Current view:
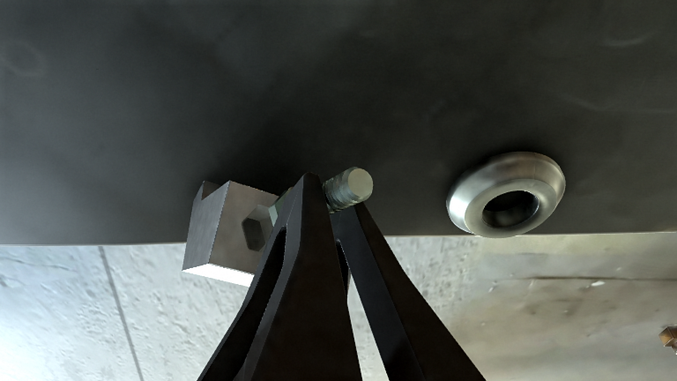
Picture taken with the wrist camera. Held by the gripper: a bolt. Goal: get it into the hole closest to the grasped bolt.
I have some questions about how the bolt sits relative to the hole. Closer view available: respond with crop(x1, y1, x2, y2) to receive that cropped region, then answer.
crop(200, 120, 400, 320)
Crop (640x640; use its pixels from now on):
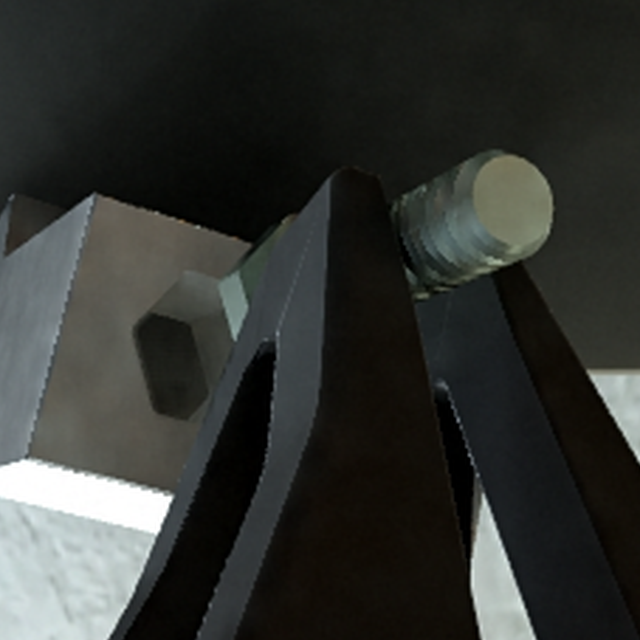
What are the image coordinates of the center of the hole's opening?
(210, 351)
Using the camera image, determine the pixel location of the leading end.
(291, 307)
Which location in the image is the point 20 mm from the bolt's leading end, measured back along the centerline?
(380, 264)
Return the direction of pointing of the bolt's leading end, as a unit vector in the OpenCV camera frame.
[-0.45, 0.22, 0.86]
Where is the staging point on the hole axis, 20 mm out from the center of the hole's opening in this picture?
(285, 324)
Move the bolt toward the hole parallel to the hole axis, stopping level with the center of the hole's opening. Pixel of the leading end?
(239, 326)
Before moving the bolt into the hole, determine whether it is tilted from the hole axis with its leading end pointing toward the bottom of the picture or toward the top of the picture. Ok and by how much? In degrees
2° down
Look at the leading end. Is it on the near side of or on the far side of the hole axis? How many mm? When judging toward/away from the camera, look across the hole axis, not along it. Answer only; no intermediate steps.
3.9 mm to the far side
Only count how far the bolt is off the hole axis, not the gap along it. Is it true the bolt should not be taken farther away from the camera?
Yes
